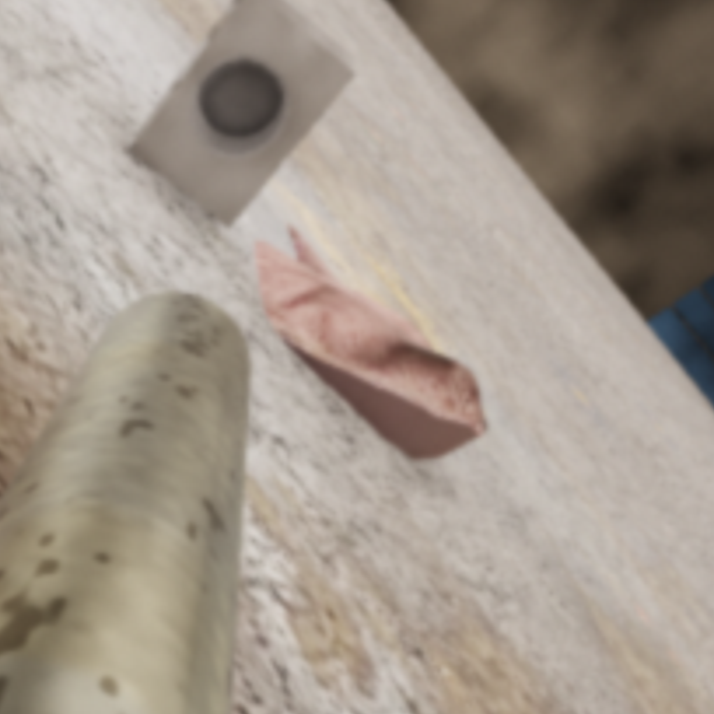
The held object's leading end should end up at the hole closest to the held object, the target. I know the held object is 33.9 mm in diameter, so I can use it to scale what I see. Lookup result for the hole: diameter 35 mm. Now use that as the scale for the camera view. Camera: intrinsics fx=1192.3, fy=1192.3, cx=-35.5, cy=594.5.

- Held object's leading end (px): (170, 371)
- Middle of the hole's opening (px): (238, 107)
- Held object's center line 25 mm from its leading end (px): (161, 400)
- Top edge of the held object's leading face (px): (178, 291)
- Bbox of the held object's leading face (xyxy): [92, 291, 251, 447]
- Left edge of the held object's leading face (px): (92, 364)
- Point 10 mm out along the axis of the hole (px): (237, 112)
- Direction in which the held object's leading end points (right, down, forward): [0.23, -0.40, 0.89]
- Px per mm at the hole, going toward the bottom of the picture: 2.7
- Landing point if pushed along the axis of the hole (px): (225, 119)
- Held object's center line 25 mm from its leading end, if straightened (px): (160, 418)
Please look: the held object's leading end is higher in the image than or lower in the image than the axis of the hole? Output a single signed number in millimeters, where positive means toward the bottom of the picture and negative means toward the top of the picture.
4.5
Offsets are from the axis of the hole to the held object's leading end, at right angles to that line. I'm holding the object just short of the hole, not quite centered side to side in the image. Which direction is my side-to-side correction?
Rightward.
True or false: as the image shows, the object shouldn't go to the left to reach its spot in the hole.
True
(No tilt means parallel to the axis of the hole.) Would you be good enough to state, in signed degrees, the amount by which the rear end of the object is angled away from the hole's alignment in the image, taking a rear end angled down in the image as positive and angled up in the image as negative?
-9°
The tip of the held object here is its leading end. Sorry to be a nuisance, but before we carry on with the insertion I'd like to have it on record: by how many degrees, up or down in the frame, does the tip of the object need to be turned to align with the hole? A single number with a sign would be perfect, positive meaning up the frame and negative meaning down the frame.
+9°
